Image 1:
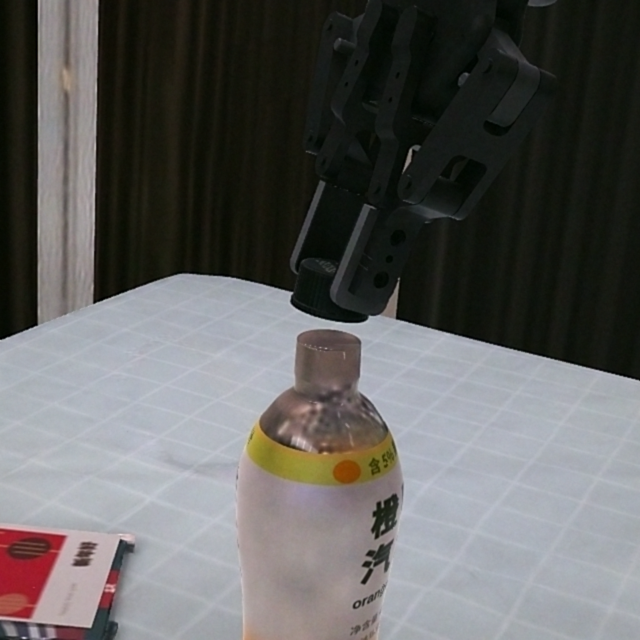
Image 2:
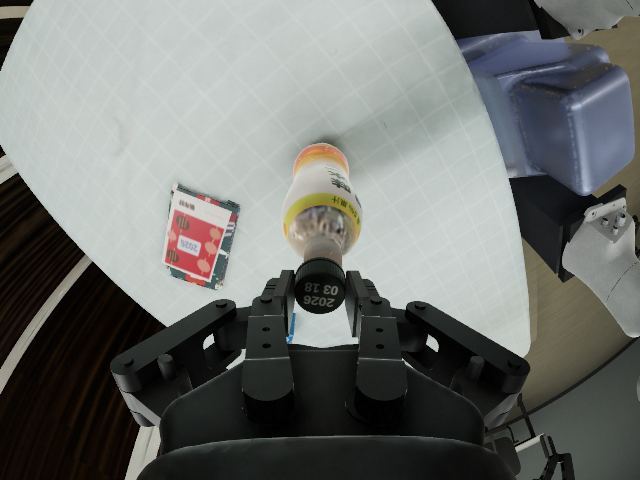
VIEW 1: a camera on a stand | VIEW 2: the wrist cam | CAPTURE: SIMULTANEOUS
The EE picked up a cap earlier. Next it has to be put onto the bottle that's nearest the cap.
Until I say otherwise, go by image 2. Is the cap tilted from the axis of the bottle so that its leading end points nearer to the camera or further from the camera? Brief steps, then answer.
Leading end at x=320, y=279
10 mm back along its center line: x=320, y=288
If it were straight, that would be at x=320, y=290
The difference has a component of 2.0 px nearer to the camera
At about 1.26 px/mm, that's 2.0 / 1.26 = 1.6 mm
Its rear end leans asin(1.6 / 10) = 9° that way, so its leading end points further from the camera
Answer: Further
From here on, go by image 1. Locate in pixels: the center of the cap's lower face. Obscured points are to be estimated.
x=329, y=310
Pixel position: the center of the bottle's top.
x=329, y=340
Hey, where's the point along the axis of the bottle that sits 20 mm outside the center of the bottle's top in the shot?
x=332, y=291
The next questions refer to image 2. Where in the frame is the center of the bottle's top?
x=322, y=267
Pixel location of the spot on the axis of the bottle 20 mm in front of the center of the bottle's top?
x=323, y=288
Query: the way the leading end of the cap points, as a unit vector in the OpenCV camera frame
[0.00, -0.41, 0.91]
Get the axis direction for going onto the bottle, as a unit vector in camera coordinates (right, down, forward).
[-0.01, -0.55, 0.84]
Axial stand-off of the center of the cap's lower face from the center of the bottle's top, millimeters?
11.7 mm
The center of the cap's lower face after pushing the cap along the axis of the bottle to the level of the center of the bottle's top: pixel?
x=319, y=267
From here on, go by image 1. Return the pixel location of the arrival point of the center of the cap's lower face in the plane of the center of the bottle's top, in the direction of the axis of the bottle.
x=326, y=338
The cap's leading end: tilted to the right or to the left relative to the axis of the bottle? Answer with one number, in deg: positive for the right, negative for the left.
-8
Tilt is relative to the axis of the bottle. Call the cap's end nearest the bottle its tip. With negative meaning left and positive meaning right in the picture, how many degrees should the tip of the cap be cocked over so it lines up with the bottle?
8°
